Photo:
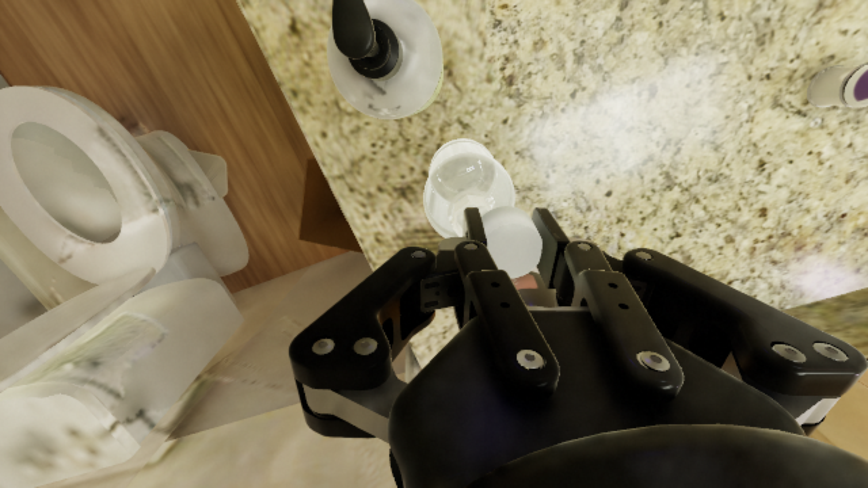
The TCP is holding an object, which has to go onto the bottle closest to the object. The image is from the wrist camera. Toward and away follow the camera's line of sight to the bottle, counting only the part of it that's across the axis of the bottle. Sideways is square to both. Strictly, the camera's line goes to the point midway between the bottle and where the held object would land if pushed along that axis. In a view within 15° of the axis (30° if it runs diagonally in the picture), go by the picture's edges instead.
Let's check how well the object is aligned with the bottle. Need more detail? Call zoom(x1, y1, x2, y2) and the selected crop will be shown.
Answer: zoom(420, 150, 570, 300)
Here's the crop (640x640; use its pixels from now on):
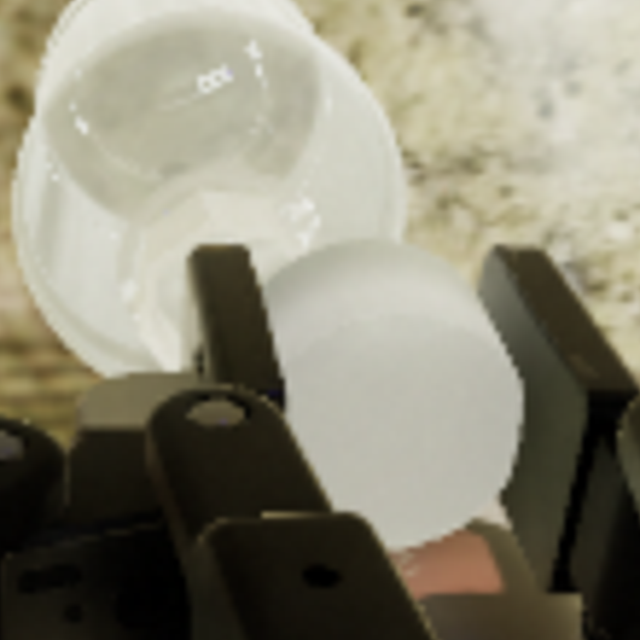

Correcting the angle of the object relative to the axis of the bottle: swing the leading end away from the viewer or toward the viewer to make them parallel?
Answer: away

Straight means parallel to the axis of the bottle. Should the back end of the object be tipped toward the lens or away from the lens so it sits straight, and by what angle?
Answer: Toward the lens, 7°

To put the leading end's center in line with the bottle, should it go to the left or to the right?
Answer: left

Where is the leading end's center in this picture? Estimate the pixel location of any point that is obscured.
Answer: [357, 357]

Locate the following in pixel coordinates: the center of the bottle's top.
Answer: [231, 311]

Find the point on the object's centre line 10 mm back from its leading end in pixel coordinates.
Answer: [373, 400]

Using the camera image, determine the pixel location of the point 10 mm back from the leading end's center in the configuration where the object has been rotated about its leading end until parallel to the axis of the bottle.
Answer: [372, 390]

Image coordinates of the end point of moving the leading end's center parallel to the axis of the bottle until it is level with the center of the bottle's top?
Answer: [334, 305]
